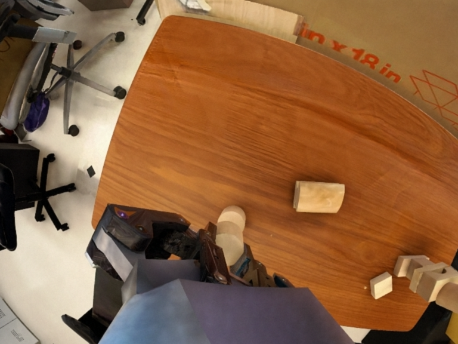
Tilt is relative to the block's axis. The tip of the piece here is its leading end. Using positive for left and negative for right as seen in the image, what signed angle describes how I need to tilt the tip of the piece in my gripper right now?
-6°
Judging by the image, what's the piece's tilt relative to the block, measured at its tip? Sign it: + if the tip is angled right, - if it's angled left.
-6°
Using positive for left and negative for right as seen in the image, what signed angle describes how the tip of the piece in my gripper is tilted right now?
6°
